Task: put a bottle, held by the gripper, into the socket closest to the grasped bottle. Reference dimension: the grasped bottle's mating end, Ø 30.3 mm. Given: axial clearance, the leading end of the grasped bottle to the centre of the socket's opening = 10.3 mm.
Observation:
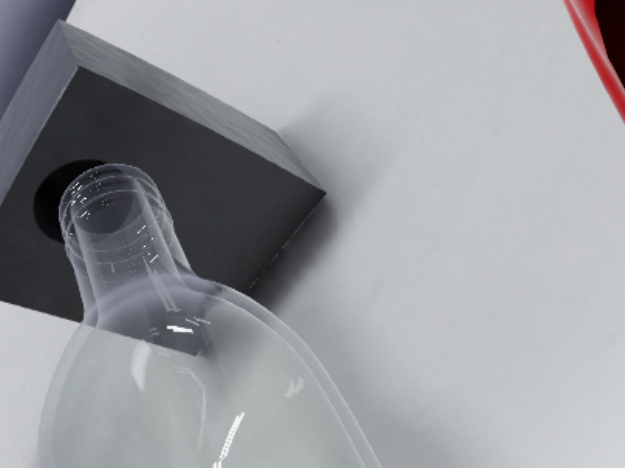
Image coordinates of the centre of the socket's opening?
(83, 204)

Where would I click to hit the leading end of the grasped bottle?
(107, 203)

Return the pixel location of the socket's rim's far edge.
(96, 242)

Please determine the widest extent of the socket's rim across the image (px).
101

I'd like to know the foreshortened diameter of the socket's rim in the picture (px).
83

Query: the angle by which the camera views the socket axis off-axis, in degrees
32

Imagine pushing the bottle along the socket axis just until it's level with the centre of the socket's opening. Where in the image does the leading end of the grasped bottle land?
(101, 186)

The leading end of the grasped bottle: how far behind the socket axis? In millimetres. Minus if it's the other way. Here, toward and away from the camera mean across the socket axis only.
-3.9

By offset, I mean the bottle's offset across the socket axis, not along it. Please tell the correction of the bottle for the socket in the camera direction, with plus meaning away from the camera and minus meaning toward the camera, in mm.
+3.9 mm

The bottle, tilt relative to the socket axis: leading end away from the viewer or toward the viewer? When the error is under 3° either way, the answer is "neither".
toward

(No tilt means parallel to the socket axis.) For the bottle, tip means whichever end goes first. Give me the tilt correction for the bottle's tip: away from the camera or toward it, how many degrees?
Away from the camera, 5°
